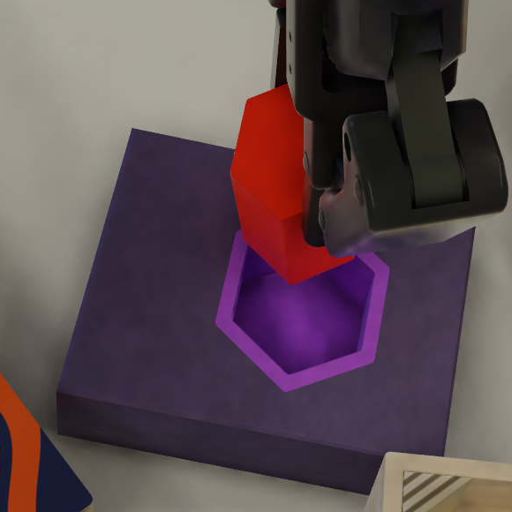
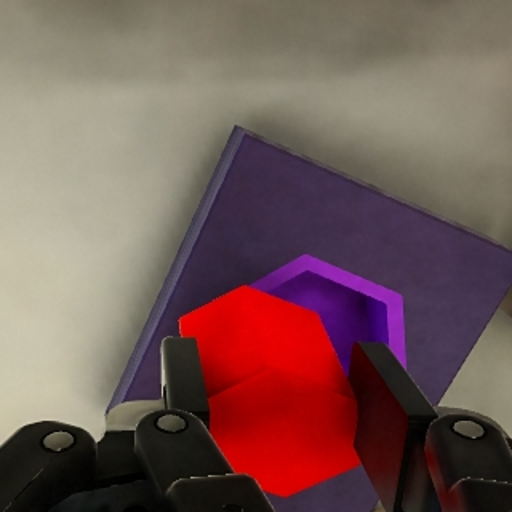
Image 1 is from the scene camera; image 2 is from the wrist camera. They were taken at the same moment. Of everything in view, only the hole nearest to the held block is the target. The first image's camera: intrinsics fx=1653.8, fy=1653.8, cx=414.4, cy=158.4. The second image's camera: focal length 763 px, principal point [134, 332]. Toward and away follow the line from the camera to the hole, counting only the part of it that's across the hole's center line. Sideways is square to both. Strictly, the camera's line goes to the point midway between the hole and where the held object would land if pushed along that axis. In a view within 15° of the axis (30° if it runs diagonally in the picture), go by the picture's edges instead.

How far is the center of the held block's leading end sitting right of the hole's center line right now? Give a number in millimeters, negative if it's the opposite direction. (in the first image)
-4.3
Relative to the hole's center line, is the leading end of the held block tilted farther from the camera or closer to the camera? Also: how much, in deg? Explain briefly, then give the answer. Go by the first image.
Leading end at [305, 215]
30 mm back along its center line: [299, 163]
If it were straight, that would be at [318, 155]
The difference has a component of 10.7 px closer to the camera
At about 3.31 px/mm, that's 10.7 / 3.31 = 3.2 mm
Its back end leans asin(3.2 / 30) = 6° that way, so its leading end points farther from the camera
Final answer: farther, 6°
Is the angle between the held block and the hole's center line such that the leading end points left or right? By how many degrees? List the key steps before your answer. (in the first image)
Leading end at [305, 215]
30 mm back along its center line: [299, 163]
If it were straight, that would be at [318, 155]
The difference has a component of 17.0 px left
At about 3.96 px/mm, that's 17.0 / 3.96 = 4.3 mm
Its back end leans asin(4.3 / 30) = 8° that way, so its leading end points right
Final answer: right, 8°
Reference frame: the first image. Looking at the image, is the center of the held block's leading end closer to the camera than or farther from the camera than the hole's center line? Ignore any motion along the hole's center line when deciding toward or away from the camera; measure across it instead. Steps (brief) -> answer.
The first image: leading end at [305, 215], hole at [304, 295]
The second image: leading end at [251, 344], hole at [313, 342]
Let g be the gap along the axis, d the offset away from the first image's camera, and s the offset to the right in the first image
s ≈ -4.3 mm
In the first image it looks 20.9 mm out along the axis: 0.48 g + 0.88 d + 0.01 s = 20.9
In the second image it looks -6.9 mm out along the axis: 0.4 g - 0.74 d - 0.54 s = -6.9
Solving: g = 10.4 mm, d = 18.1 mm
Final answer: farther
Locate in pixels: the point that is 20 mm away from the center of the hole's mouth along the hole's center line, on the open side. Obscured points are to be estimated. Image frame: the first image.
[312, 259]
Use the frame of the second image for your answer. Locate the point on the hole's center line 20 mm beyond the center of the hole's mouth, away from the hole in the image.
[328, 370]
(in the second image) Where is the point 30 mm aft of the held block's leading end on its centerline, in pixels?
[270, 411]
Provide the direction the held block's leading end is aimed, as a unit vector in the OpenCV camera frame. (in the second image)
[-0.01, -0.50, 0.87]
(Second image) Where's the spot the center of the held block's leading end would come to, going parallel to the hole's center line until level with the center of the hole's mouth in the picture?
[247, 330]
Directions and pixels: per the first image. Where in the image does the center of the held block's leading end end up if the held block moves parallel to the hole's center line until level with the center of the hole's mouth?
[301, 235]
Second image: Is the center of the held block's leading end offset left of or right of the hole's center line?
left
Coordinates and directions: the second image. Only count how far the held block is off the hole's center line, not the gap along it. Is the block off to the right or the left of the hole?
It's off to the left.
